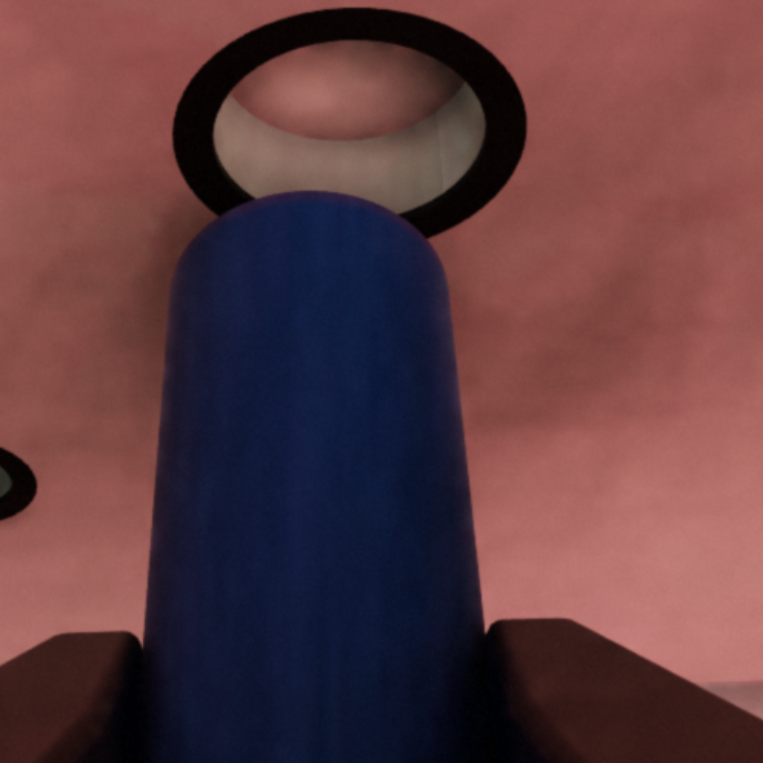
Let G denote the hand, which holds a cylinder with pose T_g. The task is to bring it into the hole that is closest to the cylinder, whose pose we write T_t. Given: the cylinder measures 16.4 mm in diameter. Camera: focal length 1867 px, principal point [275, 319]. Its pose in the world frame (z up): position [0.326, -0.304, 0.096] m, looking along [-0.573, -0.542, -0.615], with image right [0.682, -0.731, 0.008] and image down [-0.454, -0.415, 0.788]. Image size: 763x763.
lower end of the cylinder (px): [308, 298]
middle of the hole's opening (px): [349, 140]
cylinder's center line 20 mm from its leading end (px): [312, 549]
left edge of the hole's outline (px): [211, 145]
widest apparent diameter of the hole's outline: 274 px
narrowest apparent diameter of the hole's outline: 188 px
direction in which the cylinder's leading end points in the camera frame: [0.00, -0.64, 0.77]
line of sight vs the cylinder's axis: 39 degrees
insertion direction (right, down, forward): [-0.01, -0.79, 0.62]
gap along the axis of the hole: 13 mm
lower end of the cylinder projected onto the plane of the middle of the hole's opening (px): [305, 142]
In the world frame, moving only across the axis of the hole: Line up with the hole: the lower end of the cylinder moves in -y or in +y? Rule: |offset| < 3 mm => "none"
none
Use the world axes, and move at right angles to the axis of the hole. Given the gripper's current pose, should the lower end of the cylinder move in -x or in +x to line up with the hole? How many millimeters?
2 mm +x
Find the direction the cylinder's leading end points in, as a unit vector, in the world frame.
[-0.14, -0.15, -0.98]
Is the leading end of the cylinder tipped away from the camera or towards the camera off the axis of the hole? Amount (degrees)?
12 degrees away
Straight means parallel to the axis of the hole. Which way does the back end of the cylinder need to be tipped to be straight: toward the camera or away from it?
The back end needs to be tipped away from the camera.
